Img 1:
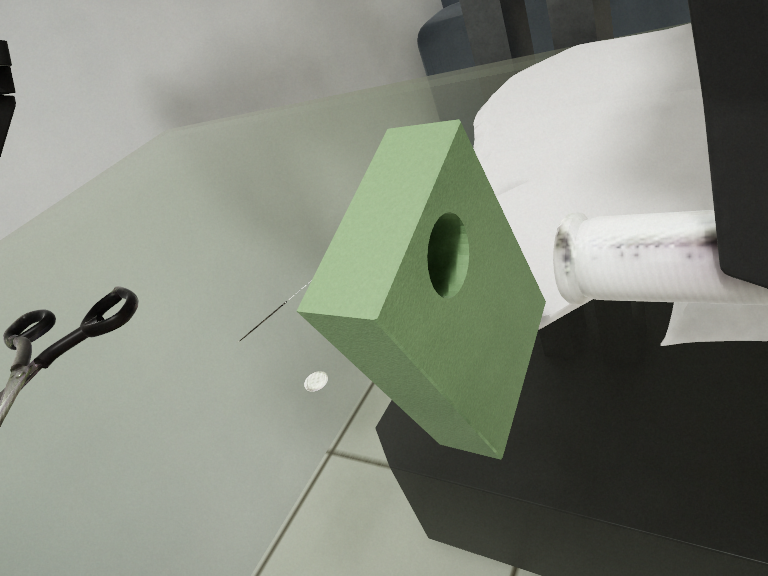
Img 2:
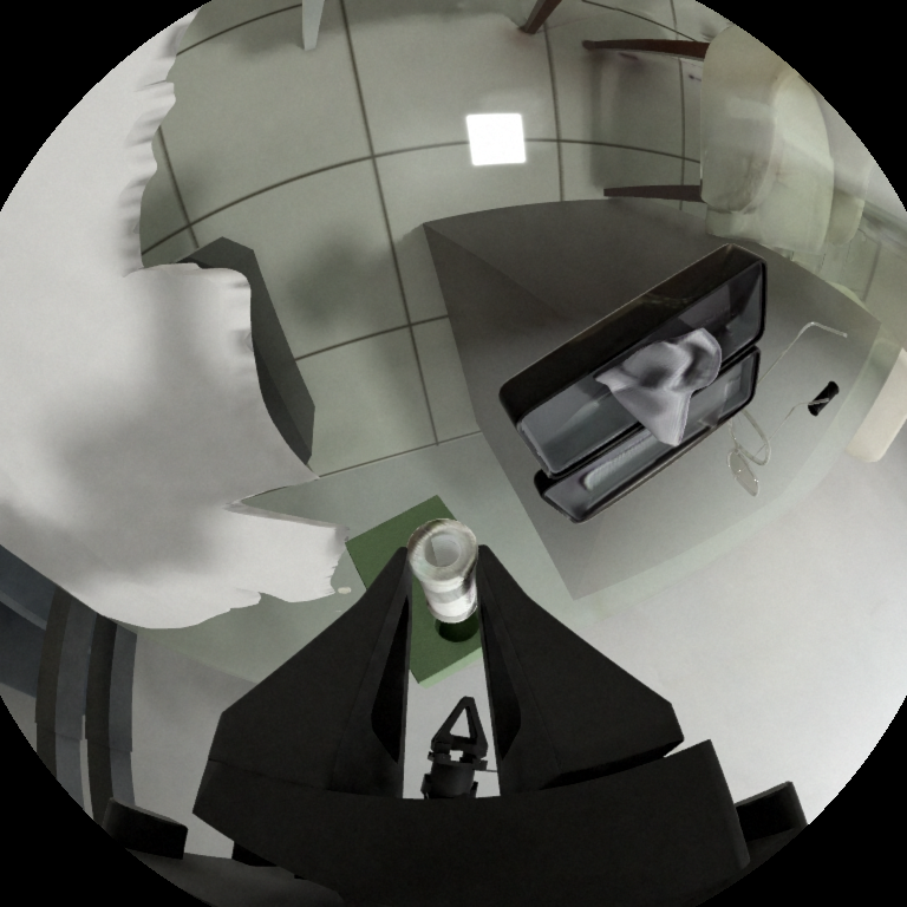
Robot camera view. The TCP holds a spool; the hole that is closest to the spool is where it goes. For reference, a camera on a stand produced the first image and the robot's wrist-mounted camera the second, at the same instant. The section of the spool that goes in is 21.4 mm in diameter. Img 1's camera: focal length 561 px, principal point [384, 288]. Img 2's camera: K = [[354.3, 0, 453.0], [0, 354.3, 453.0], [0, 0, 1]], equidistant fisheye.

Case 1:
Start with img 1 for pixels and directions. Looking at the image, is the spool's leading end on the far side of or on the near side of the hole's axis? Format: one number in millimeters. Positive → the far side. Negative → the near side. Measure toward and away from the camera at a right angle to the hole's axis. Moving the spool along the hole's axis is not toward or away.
0
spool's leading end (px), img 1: [568, 258]
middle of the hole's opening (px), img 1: [449, 255]
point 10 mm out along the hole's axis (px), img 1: [483, 256]
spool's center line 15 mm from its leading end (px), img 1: [635, 257]
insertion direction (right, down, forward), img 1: [-0.82, -0.06, 0.58]
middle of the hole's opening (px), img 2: [457, 620]
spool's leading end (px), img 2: [452, 598]
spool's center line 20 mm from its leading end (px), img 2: [448, 583]
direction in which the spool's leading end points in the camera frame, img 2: [0.07, 0.64, 0.76]
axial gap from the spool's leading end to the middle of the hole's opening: 32 mm
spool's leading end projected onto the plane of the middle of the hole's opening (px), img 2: [458, 620]
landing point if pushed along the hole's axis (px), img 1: [448, 255]
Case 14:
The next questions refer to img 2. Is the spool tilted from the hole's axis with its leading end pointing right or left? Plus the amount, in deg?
0°
